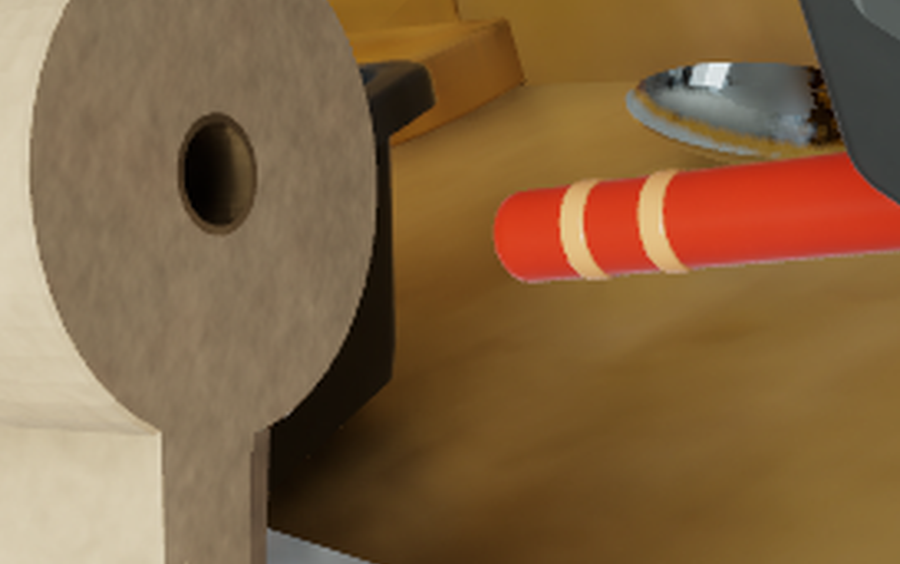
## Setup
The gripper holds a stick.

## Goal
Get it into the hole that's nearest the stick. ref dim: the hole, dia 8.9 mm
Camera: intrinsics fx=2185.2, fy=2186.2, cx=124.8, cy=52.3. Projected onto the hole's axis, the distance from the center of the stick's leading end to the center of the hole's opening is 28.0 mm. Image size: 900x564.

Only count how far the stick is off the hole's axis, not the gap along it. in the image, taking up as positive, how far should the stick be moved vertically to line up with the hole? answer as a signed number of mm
+6 mm
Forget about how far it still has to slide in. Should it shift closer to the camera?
Yes
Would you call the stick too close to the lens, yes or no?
No
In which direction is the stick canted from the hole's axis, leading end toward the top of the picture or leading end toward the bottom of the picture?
Down
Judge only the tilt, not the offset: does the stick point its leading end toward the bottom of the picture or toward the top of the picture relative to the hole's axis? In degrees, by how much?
Down, 4 deg
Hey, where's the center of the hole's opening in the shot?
(218, 174)
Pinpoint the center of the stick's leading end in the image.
(512, 237)
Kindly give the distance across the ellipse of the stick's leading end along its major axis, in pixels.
92 px
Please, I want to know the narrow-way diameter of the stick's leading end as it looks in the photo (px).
53 px
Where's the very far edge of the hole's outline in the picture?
(251, 173)
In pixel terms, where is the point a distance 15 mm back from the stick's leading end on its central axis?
(681, 220)
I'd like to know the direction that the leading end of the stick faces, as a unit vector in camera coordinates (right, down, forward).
[-0.71, 0.14, 0.69]
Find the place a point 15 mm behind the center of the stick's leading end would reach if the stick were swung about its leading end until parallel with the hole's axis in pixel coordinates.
(685, 234)
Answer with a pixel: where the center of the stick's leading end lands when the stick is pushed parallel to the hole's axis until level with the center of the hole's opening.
(240, 242)
